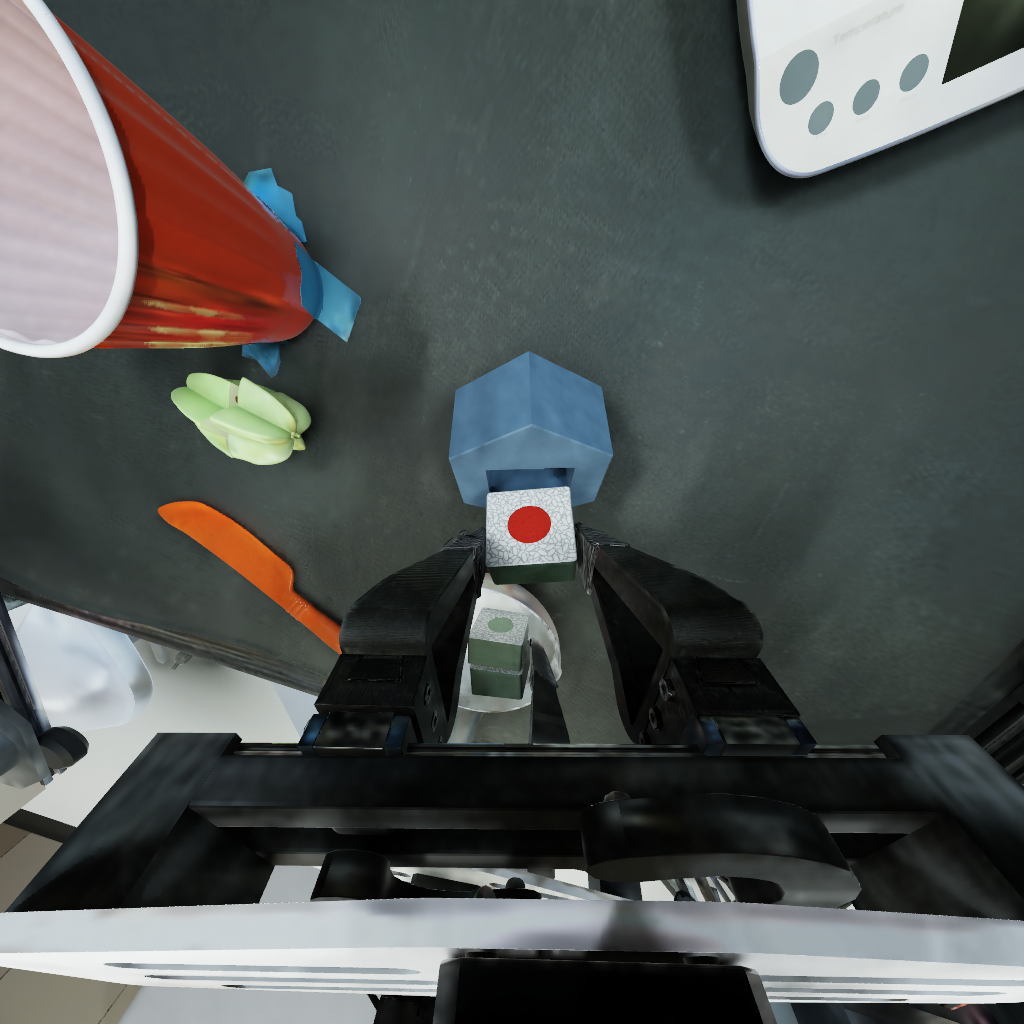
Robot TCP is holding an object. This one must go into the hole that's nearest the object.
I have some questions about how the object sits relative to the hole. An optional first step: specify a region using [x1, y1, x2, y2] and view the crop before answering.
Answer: [440, 460, 630, 650]
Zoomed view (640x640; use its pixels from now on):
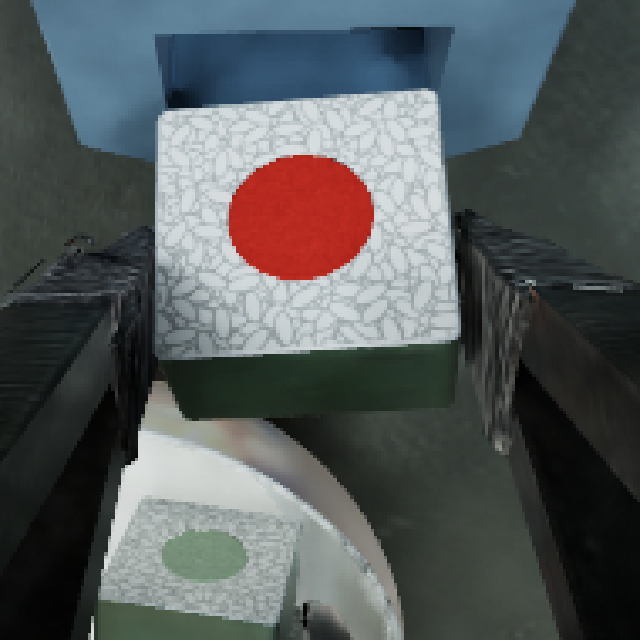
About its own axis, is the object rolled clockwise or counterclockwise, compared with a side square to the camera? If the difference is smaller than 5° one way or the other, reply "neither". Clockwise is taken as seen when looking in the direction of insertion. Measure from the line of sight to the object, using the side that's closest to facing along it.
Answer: neither
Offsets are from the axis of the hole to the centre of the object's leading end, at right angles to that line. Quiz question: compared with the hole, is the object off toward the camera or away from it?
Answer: Away from it
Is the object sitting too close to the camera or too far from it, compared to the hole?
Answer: Too far
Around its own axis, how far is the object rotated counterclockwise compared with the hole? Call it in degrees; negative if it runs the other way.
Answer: +5
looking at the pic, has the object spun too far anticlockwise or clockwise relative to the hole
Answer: anticlockwise
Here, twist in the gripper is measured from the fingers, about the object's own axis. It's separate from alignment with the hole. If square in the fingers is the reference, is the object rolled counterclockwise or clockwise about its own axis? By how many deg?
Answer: Counterclockwise, 6°
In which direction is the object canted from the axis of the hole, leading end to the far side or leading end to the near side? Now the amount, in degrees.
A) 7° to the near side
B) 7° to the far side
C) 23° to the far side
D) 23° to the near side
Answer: B
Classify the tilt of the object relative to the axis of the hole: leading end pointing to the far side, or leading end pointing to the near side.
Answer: Far side
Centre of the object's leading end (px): (301, 143)
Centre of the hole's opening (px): (301, 76)
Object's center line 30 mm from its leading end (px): (307, 335)
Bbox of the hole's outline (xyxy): [152, 26, 454, 120]
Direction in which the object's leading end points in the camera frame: [0.01, -0.83, 0.56]
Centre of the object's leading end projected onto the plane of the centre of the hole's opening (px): (300, 95)
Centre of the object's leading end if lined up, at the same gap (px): (303, 126)
